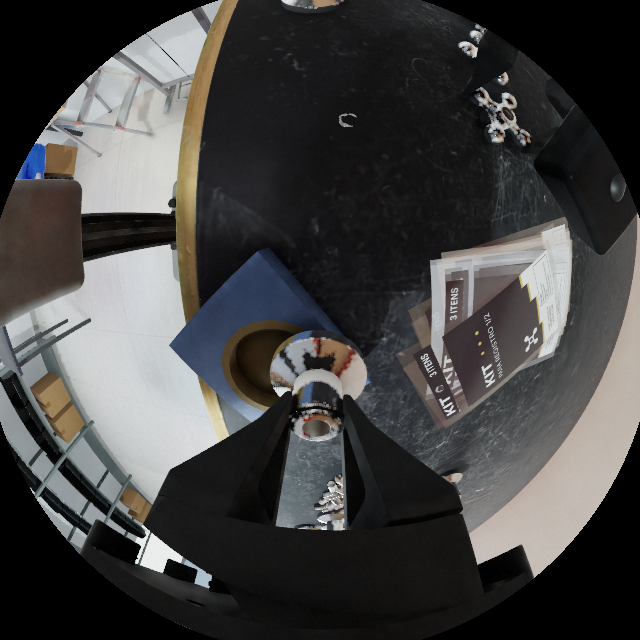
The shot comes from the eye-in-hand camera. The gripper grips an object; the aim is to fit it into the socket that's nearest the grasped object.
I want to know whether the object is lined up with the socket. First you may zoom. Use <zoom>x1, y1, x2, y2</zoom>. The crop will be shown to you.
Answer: <zoom>230, 260, 510, 540</zoom>
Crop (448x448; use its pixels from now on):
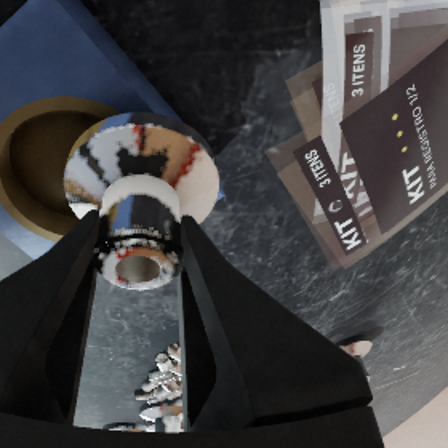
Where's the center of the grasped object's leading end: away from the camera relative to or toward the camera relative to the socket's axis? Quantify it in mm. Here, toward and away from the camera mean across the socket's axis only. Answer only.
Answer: Toward, 11 mm
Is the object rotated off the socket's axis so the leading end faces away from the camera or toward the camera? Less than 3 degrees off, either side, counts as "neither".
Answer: Toward
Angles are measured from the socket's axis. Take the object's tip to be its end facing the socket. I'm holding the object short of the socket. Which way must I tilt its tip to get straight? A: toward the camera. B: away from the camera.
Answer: B
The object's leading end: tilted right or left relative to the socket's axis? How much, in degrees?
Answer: Right, 1 degree
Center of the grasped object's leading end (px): (141, 178)
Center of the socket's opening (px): (72, 181)
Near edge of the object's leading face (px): (155, 112)
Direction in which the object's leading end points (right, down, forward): [0.02, -0.44, 0.90]
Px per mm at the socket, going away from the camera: 2.0
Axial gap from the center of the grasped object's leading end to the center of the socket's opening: 7 mm
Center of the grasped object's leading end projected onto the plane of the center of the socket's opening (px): (141, 168)
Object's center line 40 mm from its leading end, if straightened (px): (141, 254)
